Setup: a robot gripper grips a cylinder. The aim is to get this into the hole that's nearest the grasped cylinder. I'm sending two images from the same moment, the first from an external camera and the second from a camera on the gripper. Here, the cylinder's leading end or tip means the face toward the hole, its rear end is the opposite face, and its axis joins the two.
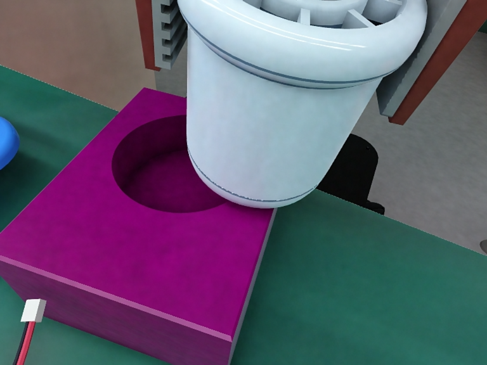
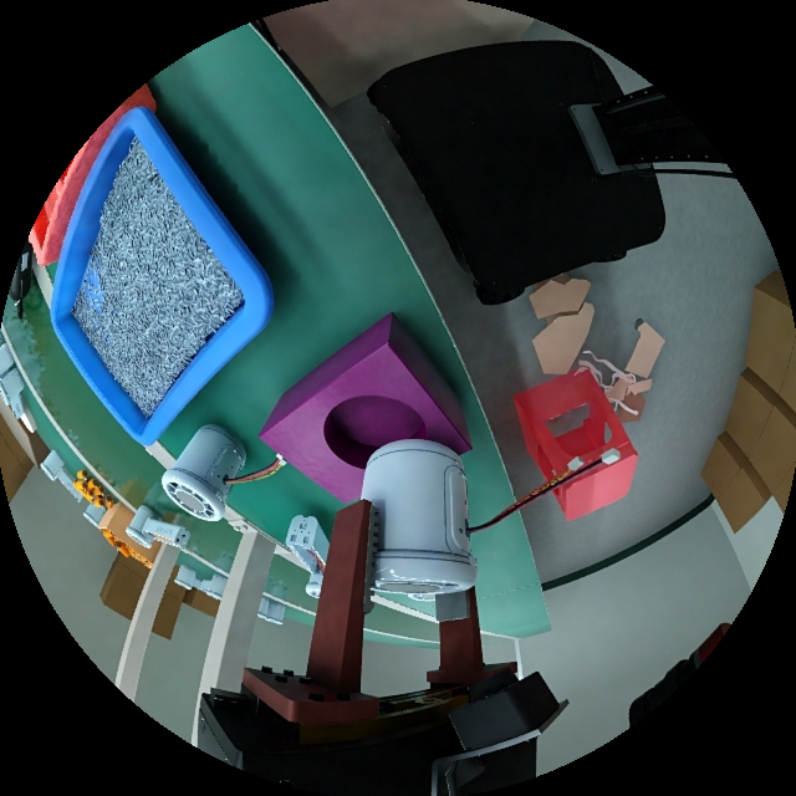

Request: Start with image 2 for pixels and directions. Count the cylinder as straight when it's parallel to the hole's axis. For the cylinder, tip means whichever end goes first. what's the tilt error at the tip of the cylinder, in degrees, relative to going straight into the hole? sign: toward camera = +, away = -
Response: +9°
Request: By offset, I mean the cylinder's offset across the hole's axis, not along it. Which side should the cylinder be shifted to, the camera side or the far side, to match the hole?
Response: The camera side, 15.0 mm.
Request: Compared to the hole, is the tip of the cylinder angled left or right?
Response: Right.
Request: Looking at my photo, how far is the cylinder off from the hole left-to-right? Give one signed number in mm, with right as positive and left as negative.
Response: +21.4 mm
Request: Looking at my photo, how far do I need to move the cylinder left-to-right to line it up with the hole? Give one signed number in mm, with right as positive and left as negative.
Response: -21.4 mm
